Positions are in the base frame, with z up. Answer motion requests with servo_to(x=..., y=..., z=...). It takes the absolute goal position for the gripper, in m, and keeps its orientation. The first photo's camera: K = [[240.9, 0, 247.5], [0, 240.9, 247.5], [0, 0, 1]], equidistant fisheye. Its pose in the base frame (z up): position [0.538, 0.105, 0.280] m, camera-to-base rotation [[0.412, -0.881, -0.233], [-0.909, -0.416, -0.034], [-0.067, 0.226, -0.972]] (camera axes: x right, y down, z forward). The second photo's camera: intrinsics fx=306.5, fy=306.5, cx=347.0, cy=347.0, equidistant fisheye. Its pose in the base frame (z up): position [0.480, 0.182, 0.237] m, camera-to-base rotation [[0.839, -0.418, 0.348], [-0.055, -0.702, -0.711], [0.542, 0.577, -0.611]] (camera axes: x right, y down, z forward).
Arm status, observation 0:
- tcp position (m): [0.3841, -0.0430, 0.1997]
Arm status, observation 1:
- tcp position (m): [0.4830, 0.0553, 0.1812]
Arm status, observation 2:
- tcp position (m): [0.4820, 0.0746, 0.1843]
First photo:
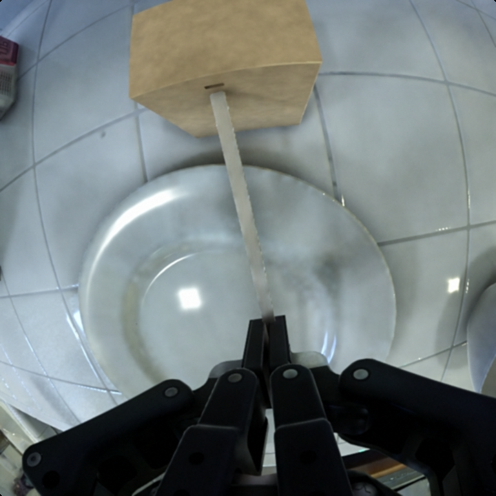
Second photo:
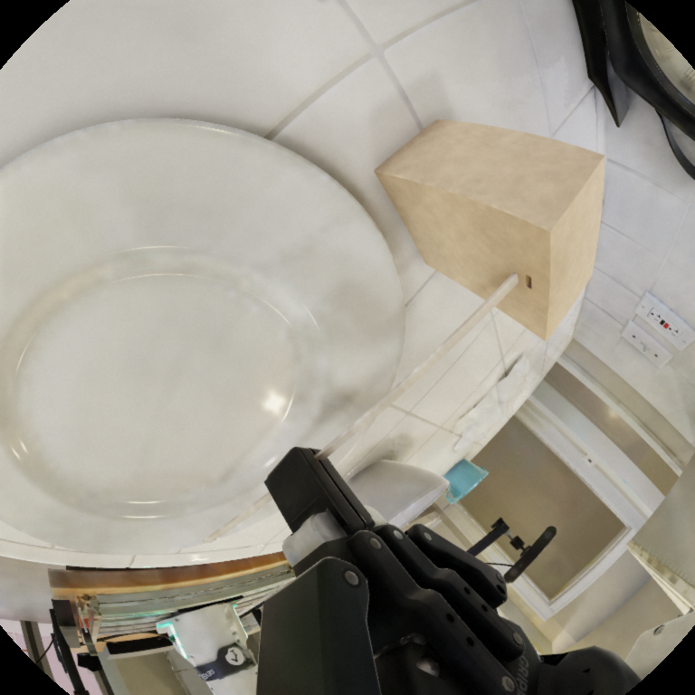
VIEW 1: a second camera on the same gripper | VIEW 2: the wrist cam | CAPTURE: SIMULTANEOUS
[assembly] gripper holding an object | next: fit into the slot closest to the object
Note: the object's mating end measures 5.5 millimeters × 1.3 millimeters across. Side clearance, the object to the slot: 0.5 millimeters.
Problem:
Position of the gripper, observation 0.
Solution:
[0.3841, -0.0430, 0.1997]

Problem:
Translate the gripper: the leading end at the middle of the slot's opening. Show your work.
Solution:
Now at [0.4820, 0.0746, 0.1843]
Move by [0.0007, 0.0004, 0.0044]
x: 0.4820 + 0.0007 = 0.4827
y: 0.0746 + 0.0004 = 0.0750
z: 0.1843 + 0.0044 = 0.1887
Answer: servo_to(x=0.4827, y=0.0750, z=0.1887)
